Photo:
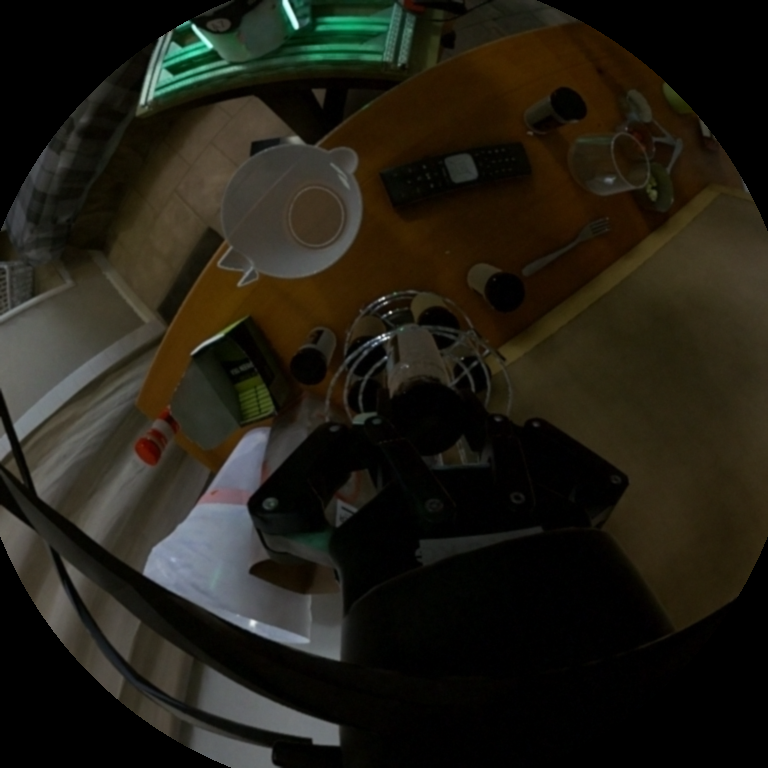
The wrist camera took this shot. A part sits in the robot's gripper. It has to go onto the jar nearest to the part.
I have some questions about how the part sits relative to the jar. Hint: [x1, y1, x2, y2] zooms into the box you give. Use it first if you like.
[340, 350, 490, 500]
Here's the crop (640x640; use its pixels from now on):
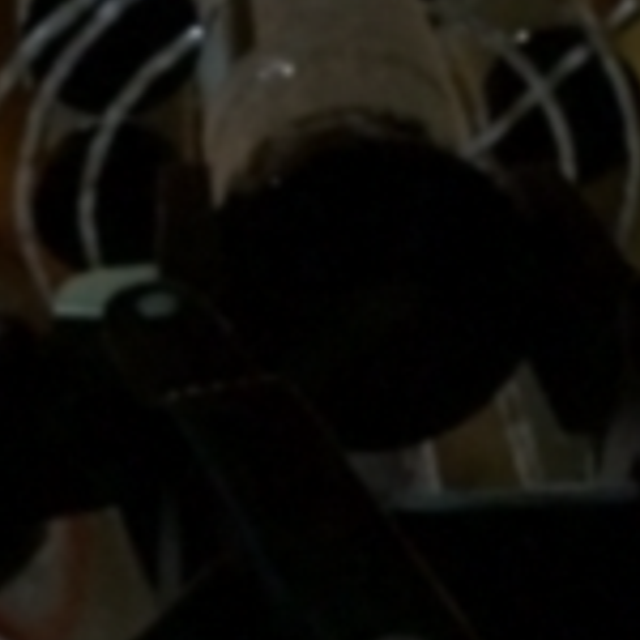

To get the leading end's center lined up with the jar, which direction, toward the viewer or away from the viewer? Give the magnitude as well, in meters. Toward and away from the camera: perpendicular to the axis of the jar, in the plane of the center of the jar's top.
0.0005 m toward
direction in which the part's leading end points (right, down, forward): [0.00, -0.29, 0.96]
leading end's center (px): (363, 271)
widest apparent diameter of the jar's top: 266 px
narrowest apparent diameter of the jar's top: 223 px

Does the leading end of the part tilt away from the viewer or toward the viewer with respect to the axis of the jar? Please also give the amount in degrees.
14 degrees away

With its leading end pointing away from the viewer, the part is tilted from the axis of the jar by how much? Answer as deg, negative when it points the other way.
14
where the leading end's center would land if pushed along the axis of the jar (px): (343, 171)
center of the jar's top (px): (340, 169)
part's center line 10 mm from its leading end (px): (374, 300)
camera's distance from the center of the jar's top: 19.1 cm
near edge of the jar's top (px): (316, 52)
